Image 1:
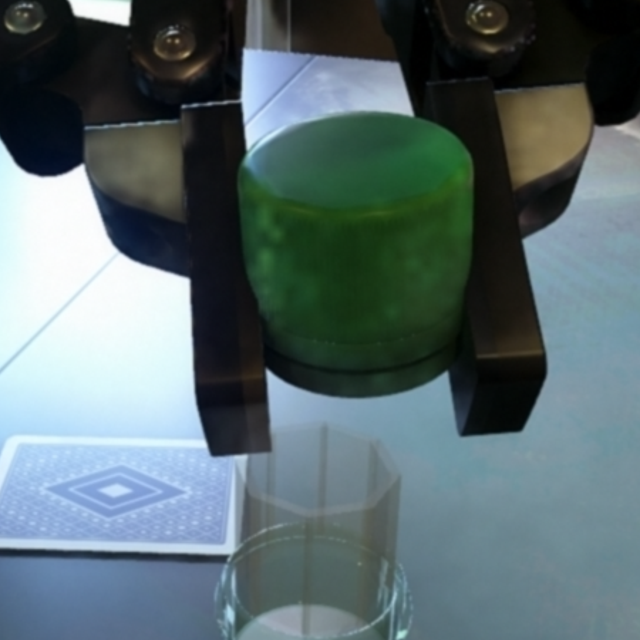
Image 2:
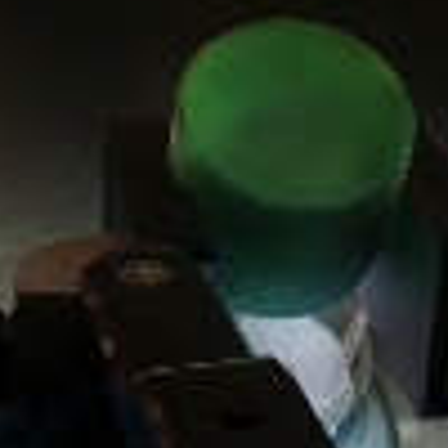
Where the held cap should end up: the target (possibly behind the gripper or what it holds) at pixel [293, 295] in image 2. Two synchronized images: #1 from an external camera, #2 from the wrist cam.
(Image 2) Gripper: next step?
Tilt the held cap's tail end 2.2° left and 7.0° closer to the camera, pivoting on its lower end. Shift the held cap 4.3 mm right. Then slide it straight on.
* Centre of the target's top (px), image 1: (317, 465)
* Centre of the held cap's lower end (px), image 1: (358, 332)
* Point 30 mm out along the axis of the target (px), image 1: (324, 246)
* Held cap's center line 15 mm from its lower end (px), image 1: (355, 221)
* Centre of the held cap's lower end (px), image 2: (270, 225)
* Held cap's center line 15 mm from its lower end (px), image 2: (288, 150)
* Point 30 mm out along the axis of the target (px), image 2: (316, 186)
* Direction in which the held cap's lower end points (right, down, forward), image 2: [-0.02, 0.56, 0.83]
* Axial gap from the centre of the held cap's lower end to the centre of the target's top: 19.3 mm
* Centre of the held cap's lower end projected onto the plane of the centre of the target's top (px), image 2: (260, 291)
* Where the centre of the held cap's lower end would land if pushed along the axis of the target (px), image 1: (352, 469)

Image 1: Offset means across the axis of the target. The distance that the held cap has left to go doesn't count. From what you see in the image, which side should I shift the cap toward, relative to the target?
The left
